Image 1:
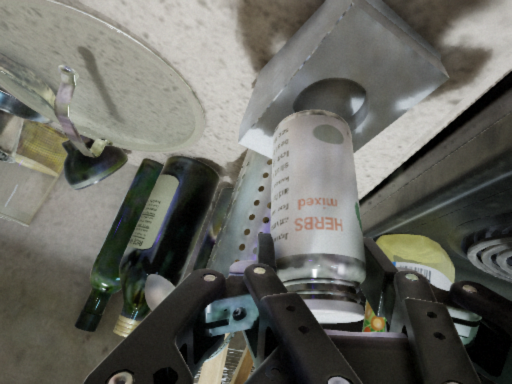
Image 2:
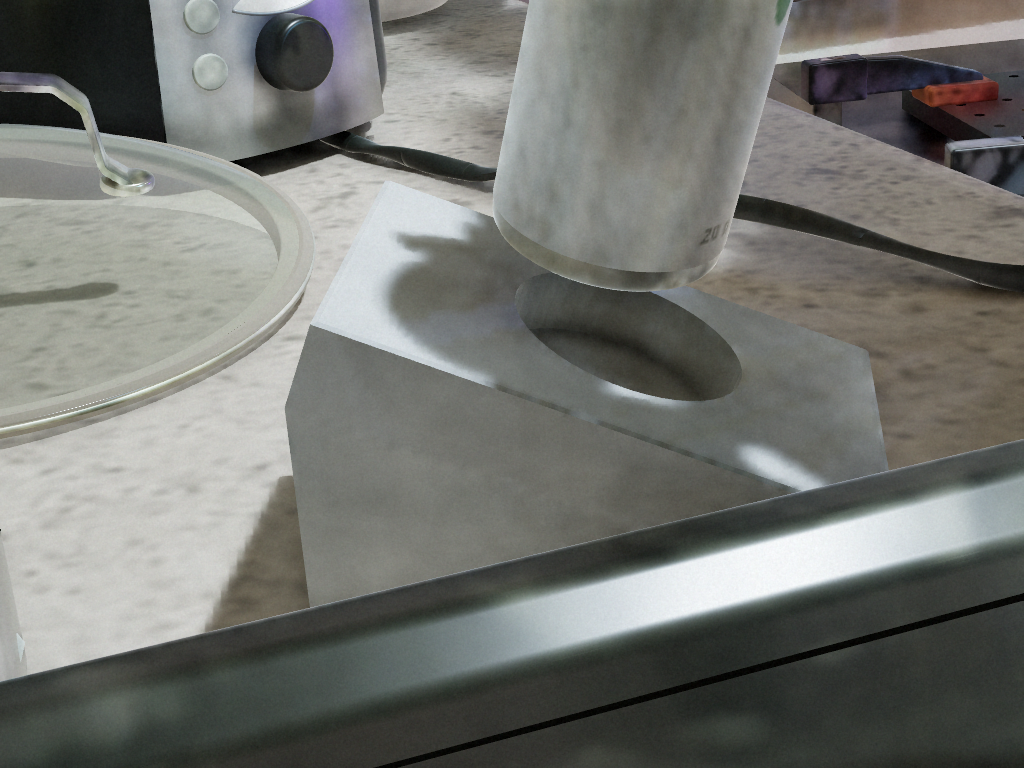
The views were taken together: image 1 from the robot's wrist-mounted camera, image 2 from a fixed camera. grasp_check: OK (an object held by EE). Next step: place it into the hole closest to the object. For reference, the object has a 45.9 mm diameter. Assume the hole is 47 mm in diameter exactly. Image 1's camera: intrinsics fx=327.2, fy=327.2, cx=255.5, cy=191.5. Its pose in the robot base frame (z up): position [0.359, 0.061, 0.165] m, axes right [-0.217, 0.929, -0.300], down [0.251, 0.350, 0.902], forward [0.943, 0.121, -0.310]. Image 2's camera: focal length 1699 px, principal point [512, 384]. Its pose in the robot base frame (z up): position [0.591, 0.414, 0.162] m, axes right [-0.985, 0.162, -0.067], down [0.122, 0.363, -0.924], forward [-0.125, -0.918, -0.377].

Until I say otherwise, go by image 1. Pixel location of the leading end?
[311, 132]
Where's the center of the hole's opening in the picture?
[330, 111]
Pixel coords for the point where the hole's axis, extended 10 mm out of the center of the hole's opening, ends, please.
[331, 122]
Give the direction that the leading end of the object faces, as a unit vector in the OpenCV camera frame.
[0.05, -0.88, 0.47]
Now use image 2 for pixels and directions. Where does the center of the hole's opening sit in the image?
[629, 333]
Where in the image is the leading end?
[603, 239]
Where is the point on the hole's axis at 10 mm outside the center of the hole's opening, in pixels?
[647, 289]
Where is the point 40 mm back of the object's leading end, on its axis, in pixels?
[648, 47]
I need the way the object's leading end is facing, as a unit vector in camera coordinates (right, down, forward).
[-0.18, 0.83, 0.53]
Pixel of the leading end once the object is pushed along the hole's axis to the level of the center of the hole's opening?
[580, 300]
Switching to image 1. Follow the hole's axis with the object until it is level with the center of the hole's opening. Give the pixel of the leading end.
[309, 117]
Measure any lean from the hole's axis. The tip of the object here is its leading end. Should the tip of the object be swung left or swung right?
It should be swung left.
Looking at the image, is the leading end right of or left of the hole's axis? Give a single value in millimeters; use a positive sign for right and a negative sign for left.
-13
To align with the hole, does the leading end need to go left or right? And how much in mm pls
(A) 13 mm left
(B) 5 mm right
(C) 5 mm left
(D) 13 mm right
D
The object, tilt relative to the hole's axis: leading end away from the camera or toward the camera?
toward
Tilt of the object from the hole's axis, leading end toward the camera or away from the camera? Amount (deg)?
toward, 9°
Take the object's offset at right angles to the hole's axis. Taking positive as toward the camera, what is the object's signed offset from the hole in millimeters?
-3 mm
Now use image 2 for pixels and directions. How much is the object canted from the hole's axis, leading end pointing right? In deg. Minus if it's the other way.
7
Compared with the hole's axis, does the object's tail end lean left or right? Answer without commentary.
left
